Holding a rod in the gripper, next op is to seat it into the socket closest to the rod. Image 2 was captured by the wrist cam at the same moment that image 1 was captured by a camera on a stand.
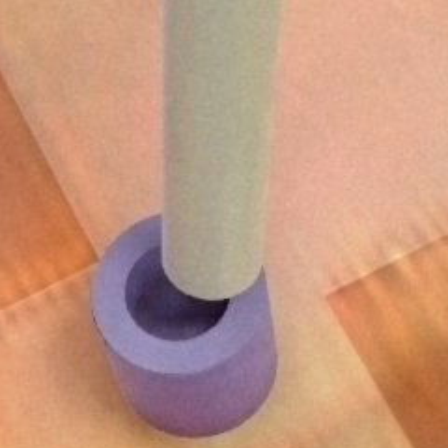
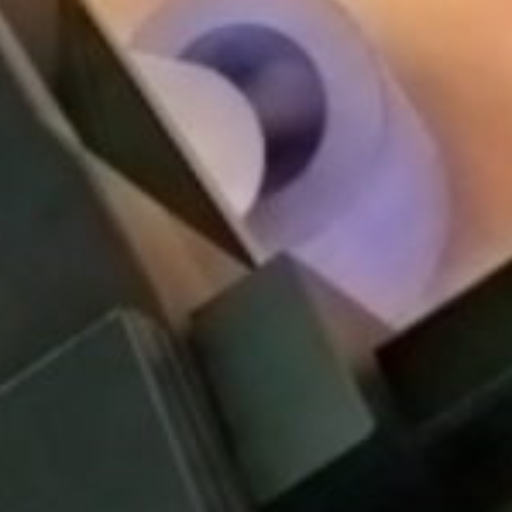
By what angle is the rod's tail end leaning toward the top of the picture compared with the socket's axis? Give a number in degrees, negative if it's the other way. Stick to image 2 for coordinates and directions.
-14.1

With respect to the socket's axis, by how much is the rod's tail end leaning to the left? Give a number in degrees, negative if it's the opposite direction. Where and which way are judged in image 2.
2.1

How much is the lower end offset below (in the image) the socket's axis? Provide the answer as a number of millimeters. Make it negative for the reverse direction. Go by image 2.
4.6
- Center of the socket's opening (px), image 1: (177, 290)
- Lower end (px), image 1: (212, 259)
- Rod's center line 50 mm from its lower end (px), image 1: (220, 33)
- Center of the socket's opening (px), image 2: (241, 109)
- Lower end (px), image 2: (184, 151)
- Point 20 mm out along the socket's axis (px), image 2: (178, 38)
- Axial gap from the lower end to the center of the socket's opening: 4.3 mm
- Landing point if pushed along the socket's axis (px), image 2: (198, 164)
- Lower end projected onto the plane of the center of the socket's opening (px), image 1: (214, 270)

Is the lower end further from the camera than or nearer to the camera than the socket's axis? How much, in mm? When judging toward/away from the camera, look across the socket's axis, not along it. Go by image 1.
Further, 1.8 mm

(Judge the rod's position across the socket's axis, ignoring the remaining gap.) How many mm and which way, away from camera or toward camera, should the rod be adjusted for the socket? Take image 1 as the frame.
1.8 mm toward the camera.
